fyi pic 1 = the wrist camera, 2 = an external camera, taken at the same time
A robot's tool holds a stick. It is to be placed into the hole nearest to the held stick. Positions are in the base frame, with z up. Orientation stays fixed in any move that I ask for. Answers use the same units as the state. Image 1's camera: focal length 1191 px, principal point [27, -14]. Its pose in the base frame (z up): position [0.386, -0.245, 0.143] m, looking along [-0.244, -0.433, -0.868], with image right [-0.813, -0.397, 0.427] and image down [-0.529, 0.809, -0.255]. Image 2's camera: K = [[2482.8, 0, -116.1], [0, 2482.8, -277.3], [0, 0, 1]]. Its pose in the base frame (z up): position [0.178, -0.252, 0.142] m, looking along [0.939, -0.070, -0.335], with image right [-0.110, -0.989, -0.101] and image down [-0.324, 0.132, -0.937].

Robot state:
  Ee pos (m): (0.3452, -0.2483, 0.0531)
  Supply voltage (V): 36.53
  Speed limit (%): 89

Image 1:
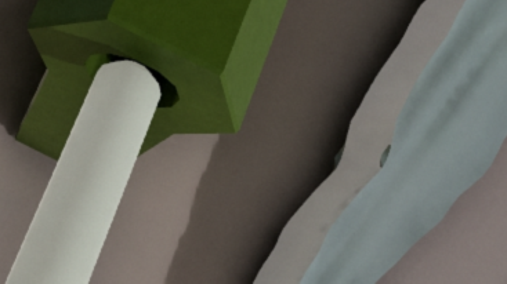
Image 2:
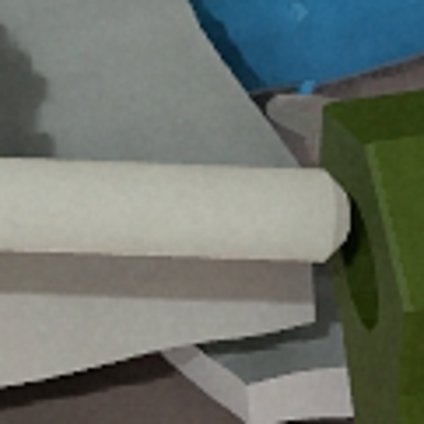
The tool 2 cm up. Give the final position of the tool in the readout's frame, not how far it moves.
(0.3452, -0.2483, 0.0731)
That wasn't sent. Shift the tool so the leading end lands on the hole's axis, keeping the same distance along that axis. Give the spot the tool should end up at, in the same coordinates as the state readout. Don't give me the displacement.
(0.3436, -0.2483, 0.0499)
